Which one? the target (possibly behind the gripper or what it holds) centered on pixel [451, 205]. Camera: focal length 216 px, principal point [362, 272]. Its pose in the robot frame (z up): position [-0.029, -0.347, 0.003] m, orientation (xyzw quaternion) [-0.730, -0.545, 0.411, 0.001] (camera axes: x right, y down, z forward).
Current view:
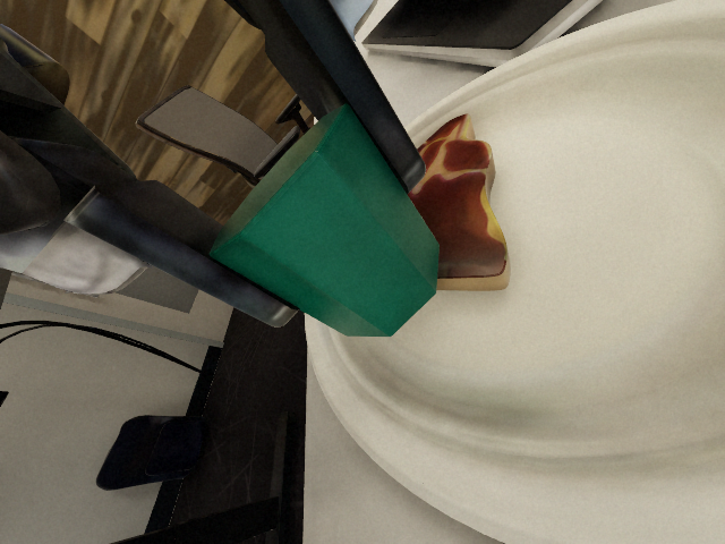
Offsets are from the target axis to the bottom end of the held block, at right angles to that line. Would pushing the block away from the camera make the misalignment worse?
No
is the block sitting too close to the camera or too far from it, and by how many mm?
too close to the camera, 13.5 mm
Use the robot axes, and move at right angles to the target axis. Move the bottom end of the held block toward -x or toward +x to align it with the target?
-x
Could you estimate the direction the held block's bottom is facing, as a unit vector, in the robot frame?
[0.12, 0.00, -0.99]
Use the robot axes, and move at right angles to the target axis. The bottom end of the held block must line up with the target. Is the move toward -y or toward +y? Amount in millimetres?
27.3 mm +y
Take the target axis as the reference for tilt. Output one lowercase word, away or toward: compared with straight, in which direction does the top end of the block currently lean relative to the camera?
away
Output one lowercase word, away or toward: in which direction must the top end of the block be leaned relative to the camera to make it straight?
toward
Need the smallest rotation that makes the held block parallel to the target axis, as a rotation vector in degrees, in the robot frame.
[0, 7, 0]
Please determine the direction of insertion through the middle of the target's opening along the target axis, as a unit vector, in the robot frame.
[0.00, 0.00, -1.00]
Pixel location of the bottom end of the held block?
[380, 279]
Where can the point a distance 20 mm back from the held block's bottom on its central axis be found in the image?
[338, 239]
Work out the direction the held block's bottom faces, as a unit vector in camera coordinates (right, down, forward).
[0.60, 0.54, 0.59]
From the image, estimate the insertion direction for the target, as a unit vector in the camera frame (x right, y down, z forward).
[0.60, 0.45, 0.66]
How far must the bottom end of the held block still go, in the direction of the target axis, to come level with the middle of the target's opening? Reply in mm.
6.7 mm
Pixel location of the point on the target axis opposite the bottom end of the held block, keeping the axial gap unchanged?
[444, 191]
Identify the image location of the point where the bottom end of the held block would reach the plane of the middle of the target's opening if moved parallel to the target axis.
[391, 287]
